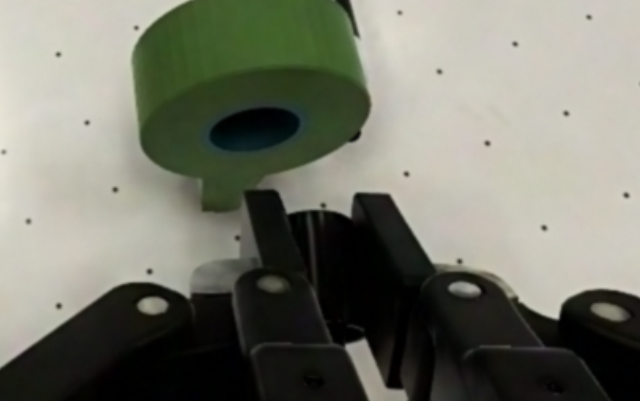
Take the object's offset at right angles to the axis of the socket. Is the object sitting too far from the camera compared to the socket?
No
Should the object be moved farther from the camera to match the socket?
Yes
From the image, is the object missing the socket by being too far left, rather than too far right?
No
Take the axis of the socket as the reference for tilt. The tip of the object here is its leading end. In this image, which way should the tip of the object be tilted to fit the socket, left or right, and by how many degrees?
Left, 7 degrees
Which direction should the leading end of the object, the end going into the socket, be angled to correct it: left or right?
left
